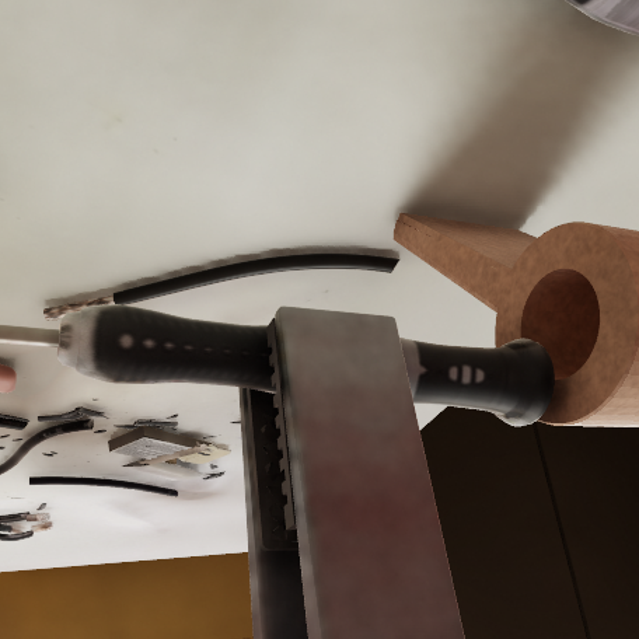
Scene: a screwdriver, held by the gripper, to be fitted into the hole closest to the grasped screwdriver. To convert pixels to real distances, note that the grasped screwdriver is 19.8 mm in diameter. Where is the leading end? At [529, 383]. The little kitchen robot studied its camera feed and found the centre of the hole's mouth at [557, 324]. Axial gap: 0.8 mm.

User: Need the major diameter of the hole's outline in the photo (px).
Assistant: 112 px

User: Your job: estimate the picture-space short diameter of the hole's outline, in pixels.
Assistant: 78 px

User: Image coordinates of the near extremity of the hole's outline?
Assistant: [599, 324]

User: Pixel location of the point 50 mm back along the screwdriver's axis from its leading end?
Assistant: [327, 363]

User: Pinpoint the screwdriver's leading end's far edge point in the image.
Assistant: [502, 380]

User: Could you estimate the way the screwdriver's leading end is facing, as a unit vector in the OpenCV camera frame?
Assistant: [0.93, 0.07, 0.37]

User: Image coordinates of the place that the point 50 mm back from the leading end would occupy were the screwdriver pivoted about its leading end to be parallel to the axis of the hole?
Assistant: [328, 374]

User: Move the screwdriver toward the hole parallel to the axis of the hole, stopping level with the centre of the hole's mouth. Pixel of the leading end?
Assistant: [532, 383]

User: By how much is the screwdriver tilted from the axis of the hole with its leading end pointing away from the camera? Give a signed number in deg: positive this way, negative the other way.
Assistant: -1.0

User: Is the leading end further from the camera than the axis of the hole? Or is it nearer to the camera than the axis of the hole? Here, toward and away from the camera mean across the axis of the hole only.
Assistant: Further

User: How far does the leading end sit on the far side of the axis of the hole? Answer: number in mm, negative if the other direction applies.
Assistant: 6.4

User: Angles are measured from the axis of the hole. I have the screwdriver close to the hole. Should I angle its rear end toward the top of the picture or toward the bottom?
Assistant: Bottom

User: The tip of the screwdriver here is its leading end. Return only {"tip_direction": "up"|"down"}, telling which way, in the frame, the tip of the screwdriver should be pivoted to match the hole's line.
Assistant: {"tip_direction": "up"}
